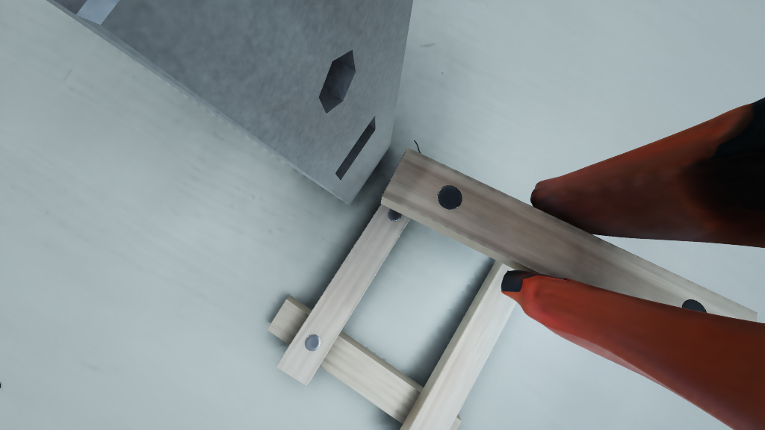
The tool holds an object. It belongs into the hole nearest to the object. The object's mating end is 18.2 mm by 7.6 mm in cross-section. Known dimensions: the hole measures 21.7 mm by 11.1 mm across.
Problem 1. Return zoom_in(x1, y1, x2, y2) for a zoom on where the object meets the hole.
zoom_in(190, 0, 540, 350)
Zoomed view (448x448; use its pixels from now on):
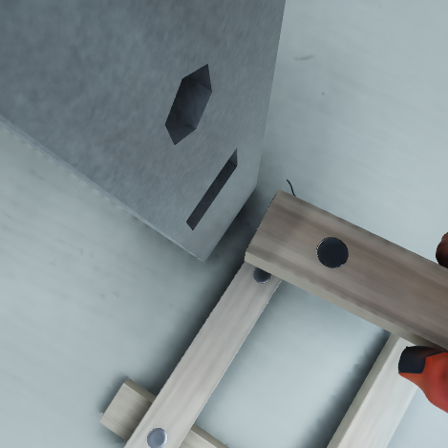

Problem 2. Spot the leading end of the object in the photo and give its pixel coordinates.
(260, 224)

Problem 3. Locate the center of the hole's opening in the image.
(213, 191)

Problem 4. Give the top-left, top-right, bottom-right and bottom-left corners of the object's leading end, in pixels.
(278, 187), (273, 202), (243, 260), (245, 251)

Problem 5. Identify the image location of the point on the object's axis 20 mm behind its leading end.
(334, 260)

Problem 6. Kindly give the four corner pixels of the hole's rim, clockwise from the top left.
(237, 147), (237, 165), (192, 230), (185, 221)

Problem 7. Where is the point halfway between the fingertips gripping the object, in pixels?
(444, 315)

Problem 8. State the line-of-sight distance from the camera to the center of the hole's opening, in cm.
8.0 cm

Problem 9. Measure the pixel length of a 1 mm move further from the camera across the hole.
1.0

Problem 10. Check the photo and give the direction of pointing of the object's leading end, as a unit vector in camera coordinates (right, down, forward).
[-0.90, -0.44, 0.05]

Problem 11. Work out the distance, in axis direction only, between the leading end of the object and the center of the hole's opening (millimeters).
14.9

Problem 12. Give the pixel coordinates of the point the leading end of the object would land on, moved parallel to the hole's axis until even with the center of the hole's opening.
(210, 191)

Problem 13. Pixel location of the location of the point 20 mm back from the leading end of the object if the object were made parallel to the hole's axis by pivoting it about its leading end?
(328, 270)

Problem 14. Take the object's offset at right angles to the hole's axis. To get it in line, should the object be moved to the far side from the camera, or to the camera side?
To the far side from the camera, 2.9 mm.

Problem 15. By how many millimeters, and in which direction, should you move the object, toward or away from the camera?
2.9 mm away from the camera

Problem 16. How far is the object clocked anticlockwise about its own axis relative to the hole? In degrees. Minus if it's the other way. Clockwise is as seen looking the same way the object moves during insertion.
-11.0

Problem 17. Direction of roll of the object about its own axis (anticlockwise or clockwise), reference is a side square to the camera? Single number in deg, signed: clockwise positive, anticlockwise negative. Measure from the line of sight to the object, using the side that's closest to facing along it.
23.6

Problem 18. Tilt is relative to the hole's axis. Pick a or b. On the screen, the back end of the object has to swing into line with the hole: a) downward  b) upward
a

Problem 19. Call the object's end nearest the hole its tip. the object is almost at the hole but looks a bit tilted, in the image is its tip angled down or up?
its tip is angled down.
